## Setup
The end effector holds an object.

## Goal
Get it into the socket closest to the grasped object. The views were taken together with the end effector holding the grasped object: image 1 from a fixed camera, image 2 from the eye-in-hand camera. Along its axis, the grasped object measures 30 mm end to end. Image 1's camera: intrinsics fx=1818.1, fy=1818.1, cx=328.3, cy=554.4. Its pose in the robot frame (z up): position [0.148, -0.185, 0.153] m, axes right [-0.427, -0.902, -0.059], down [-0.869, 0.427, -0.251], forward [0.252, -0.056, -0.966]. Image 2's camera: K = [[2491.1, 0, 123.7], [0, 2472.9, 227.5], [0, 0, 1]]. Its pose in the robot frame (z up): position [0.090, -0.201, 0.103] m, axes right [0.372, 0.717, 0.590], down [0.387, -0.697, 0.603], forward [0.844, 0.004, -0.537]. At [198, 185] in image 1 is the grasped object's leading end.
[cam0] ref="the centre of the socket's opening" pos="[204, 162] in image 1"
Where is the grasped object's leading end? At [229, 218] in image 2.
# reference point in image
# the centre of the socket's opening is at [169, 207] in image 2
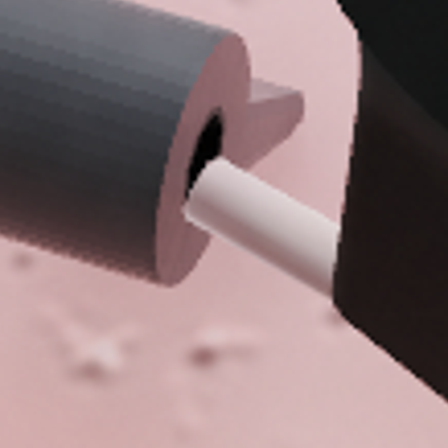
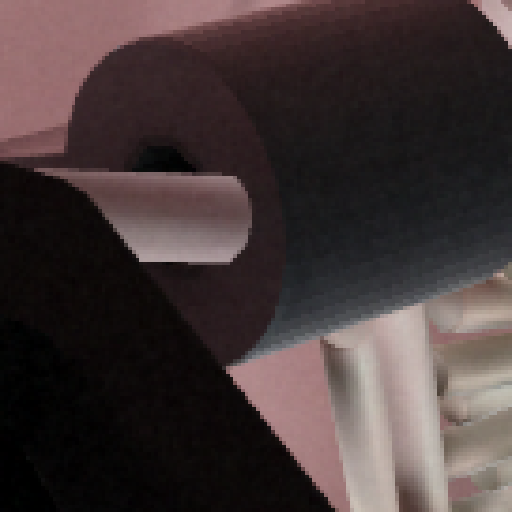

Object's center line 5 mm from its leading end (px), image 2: [156, 217]
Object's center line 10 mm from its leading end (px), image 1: [316, 253]
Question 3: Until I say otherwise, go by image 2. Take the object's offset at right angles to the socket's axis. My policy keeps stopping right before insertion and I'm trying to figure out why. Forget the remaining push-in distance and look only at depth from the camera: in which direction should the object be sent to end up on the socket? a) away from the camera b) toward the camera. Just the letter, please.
a
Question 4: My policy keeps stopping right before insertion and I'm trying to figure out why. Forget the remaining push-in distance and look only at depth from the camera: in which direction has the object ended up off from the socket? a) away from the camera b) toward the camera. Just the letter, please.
b
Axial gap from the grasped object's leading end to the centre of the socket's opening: 2.0 mm
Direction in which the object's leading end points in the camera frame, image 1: [-0.87, -0.49, 0.00]
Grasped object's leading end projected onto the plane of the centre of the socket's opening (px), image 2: [256, 210]
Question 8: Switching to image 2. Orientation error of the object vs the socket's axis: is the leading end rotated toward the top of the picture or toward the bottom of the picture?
Down
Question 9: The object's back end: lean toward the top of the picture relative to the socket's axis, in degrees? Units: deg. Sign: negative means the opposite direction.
14.0
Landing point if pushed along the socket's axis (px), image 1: [172, 178]
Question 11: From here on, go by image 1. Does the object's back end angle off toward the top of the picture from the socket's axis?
No
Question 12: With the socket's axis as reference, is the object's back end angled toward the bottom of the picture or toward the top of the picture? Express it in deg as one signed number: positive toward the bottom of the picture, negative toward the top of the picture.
12.7
